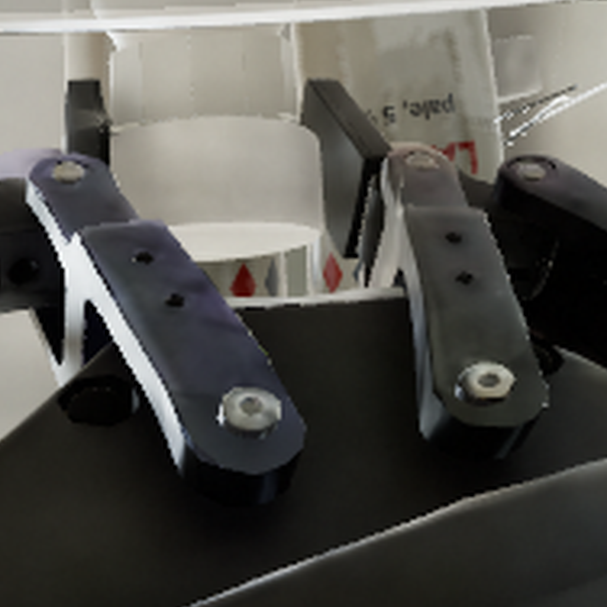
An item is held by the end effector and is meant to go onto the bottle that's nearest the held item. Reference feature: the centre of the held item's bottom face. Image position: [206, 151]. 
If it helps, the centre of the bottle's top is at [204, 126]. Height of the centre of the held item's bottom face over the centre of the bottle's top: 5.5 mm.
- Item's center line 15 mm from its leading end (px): [209, 226]
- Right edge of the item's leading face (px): [318, 143]
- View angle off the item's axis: 74 degrees
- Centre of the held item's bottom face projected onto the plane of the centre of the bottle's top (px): [205, 124]
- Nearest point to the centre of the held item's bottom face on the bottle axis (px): [206, 153]

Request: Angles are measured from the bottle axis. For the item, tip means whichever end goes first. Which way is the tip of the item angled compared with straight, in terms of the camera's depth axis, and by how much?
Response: Away from the camera, 13°
